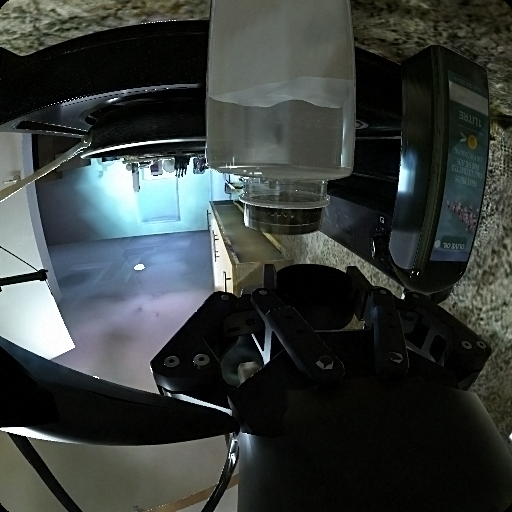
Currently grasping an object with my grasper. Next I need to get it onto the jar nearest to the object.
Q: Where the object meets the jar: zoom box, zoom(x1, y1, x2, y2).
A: zoom(160, 80, 470, 390)
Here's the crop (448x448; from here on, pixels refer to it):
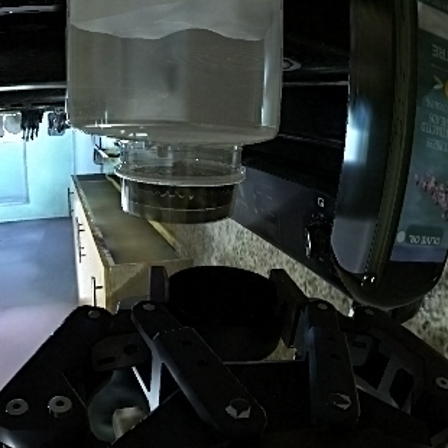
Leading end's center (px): (226, 291)
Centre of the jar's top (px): (178, 207)
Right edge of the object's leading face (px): (288, 297)
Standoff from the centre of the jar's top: 30.8 mm
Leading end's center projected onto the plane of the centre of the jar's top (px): (234, 222)
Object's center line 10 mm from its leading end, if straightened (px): (223, 311)

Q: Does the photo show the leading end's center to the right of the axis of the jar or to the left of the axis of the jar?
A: Right

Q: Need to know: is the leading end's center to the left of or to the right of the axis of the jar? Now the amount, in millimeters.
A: 23.8 mm right

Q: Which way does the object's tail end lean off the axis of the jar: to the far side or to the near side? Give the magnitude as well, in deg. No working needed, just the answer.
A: 1 degree to the near side

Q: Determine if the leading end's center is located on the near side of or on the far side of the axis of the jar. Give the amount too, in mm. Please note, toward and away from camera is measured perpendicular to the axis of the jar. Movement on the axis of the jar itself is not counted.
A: Can't tell exactly from this view: somewhere between 19.0 mm to the near side and 9.0 mm to the near side. I'd look again from closer, or from another side.

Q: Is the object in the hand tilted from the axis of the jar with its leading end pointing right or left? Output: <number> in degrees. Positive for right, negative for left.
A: 1
